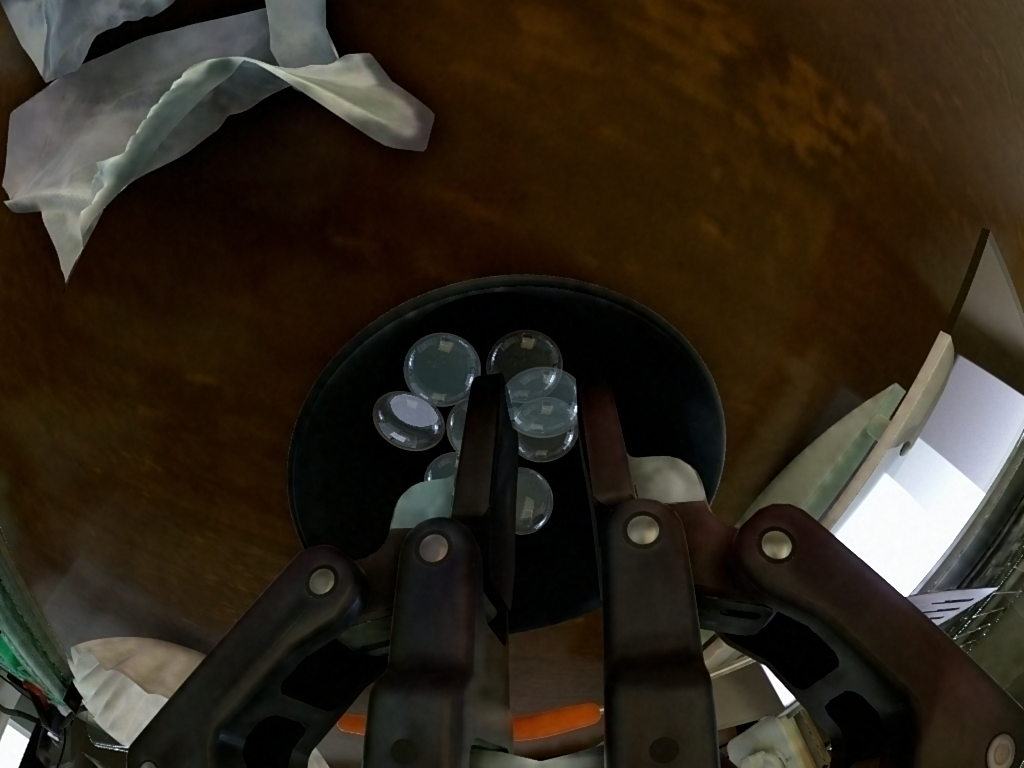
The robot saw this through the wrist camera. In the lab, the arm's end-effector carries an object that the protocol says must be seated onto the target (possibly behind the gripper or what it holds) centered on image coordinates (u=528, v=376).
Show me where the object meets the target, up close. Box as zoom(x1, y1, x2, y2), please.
zoom(490, 350, 620, 480)
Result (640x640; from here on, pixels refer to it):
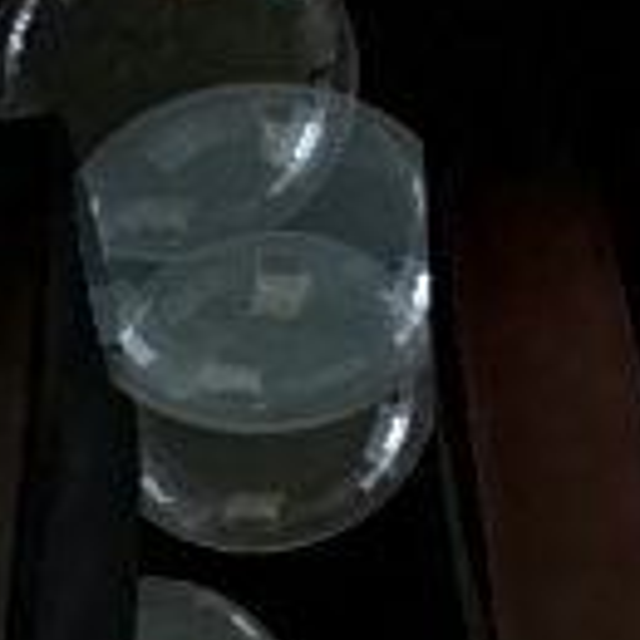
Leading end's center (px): (259, 213)
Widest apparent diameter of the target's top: 237 px
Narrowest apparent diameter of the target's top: 213 px
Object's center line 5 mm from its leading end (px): (262, 286)
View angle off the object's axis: 41 deg
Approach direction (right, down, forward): [-0.11, -0.42, 0.90]
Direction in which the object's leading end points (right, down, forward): [0.03, -0.65, 0.76]
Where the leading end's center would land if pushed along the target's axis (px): (244, 172)
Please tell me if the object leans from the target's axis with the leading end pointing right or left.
Right
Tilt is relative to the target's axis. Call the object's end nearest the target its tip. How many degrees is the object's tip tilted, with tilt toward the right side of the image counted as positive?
12°
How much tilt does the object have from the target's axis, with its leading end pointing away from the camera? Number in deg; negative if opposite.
-12
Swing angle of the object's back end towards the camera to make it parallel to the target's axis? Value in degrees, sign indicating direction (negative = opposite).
+12
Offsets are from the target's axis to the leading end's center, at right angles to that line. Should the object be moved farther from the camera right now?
No
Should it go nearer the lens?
Yes
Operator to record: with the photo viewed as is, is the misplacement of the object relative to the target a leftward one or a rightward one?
Rightward
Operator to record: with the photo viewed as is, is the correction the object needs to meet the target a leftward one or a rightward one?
Leftward
